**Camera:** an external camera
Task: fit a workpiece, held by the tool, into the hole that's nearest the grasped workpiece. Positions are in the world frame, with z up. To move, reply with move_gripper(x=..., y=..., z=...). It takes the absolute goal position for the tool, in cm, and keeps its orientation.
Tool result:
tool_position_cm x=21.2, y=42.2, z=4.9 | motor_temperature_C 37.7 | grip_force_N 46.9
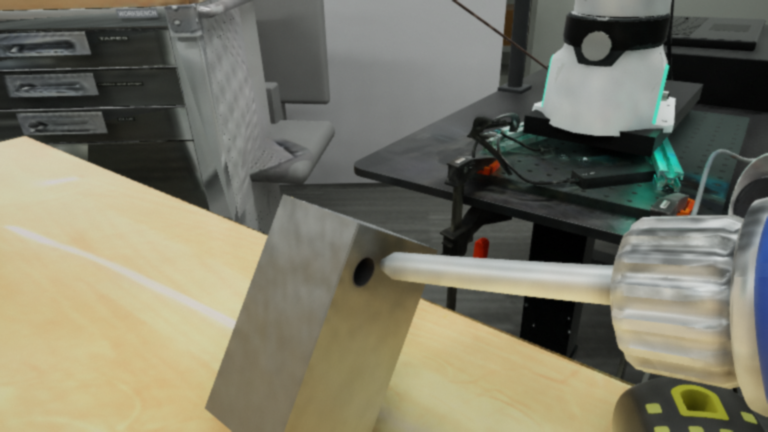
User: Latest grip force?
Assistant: 46.9 N
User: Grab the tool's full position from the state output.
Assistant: x=21.2, y=42.2, z=4.9
